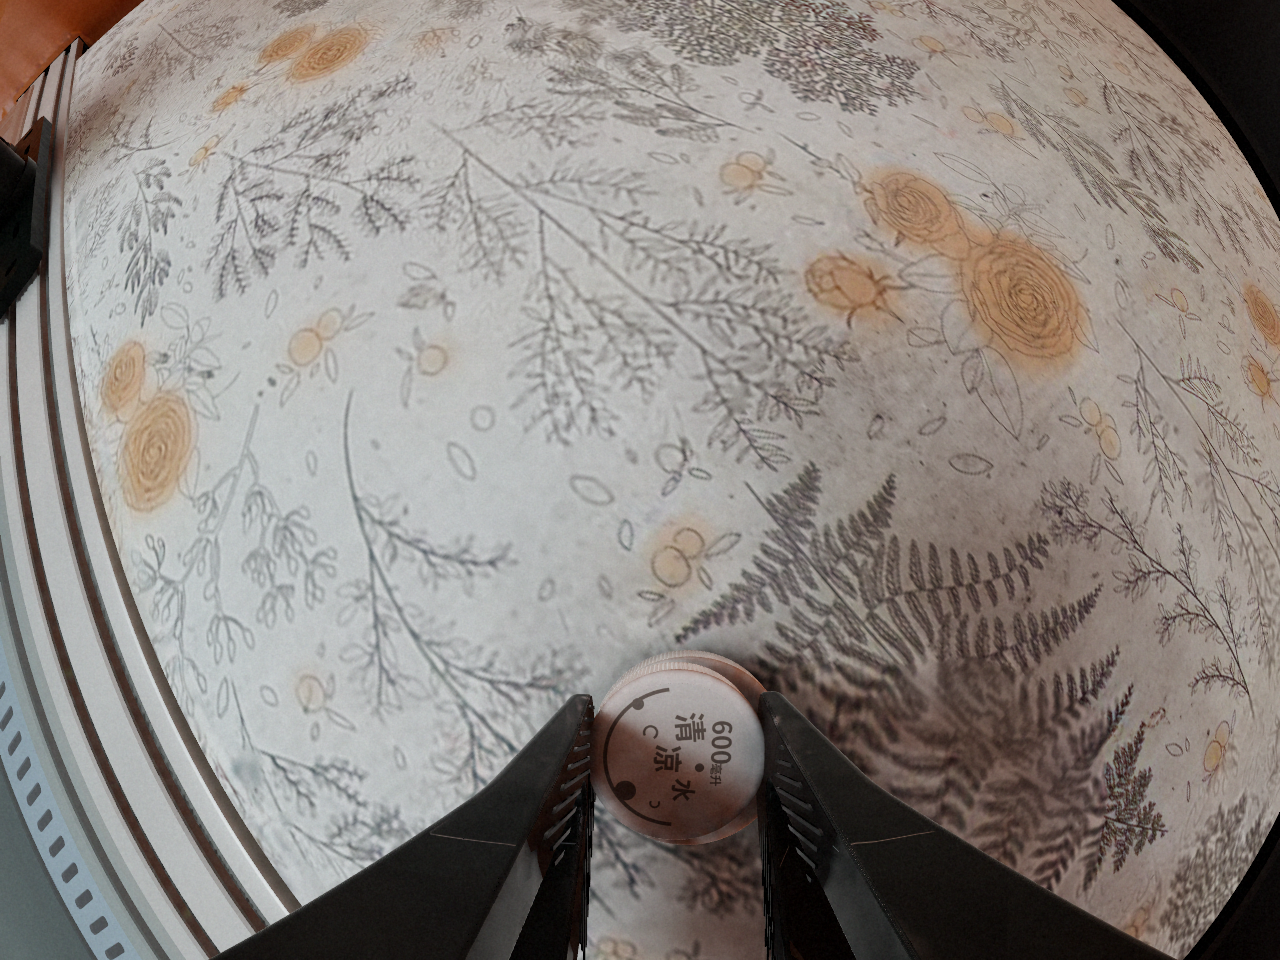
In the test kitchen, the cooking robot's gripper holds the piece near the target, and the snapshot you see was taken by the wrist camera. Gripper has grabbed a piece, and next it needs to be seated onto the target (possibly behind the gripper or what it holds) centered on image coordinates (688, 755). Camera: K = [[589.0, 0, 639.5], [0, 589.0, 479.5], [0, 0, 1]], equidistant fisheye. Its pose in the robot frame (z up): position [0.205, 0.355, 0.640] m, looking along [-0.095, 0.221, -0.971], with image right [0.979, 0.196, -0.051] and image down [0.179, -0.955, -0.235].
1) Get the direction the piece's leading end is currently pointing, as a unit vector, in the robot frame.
[0.00, -0.03, -1.00]

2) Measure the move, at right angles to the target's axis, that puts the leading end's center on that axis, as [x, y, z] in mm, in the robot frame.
[3.3, -3.5, 0.0]

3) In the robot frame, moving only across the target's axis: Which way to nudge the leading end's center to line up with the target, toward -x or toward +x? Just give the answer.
+x

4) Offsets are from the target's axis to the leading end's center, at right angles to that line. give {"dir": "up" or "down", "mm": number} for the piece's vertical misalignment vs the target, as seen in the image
{"dir": "up", "mm": 4.1}

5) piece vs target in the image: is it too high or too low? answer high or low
high

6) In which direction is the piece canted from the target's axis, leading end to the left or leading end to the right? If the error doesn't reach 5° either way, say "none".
none

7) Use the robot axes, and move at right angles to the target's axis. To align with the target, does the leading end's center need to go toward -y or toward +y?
-y

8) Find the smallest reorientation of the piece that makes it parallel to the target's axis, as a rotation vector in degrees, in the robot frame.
[2, 0, 0]
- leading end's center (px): [675, 741]
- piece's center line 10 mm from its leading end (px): [676, 751]
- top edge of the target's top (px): [688, 656]
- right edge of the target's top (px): [789, 751]
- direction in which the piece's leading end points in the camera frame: [0.04, 0.26, 0.96]

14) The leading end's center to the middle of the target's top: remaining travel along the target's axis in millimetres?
Can't tell exactly from nearly end-on: about 0 to 11 mm. A look from the side would help.
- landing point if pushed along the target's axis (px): [674, 735]
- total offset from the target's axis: 4.8 mm
